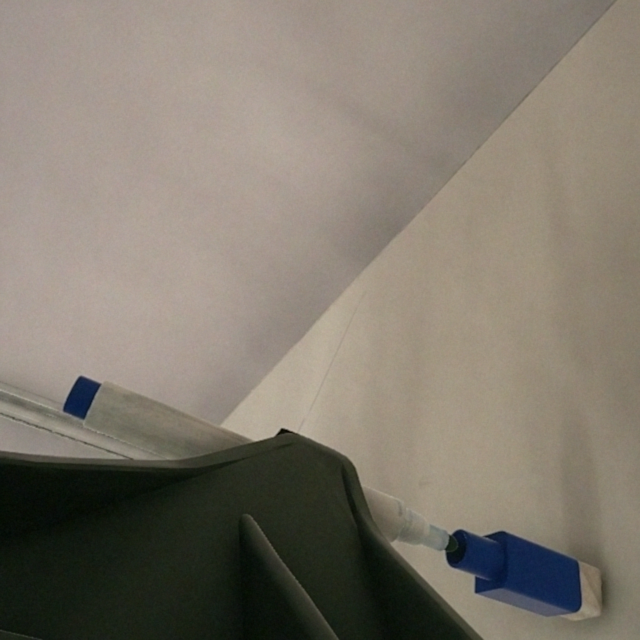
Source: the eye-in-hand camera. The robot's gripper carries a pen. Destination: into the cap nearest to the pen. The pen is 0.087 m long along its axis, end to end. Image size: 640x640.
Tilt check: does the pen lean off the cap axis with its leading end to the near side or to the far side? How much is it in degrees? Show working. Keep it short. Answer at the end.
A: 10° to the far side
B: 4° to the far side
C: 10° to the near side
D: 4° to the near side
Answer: If it were straight, the pen would be seen about 55° from end-on
It's seen about 59° from end-on
Its back end leans 59 - 55 = 4° to the far side, so its leading end points to the near side
Answer: D
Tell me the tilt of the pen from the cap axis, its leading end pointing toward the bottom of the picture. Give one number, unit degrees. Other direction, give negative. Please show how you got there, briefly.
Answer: Leading end at (456, 546)
50 mm back along its center line: (248, 463)
If it were straight, that would be at (249, 471)
The difference has a component of 7.6 px toward the top of the picture
At about 5.22 px/mm, that's 7.6 / 5.22 = 1.5 mm
Its back end leans asin(1.5 / 50) = 2° that way, so its leading end points toward the bottom of the picture
Answer: 2
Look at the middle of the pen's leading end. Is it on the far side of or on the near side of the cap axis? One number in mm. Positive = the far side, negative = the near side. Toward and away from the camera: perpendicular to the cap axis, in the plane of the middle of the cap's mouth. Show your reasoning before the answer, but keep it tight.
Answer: Leading end at (456, 546), cap at (456, 548)
Gap along the axis ≈ 5.9 mm
Pushed straight in, it lands at (477, 553)
Its miss has a component of 22.2 px to the near side
Scale that way ≈ 2.74 px/mm
Offset = 22.2 / 2.74 = 8.1 mm
Answer: -8.1
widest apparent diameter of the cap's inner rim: 33 px
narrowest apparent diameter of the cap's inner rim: 19 px
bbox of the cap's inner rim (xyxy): [446, 532, 466, 564]
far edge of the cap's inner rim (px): (447, 544)
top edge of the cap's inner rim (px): (460, 532)
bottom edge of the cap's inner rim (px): (452, 564)
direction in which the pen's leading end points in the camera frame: [0.88, 0.41, 0.22]
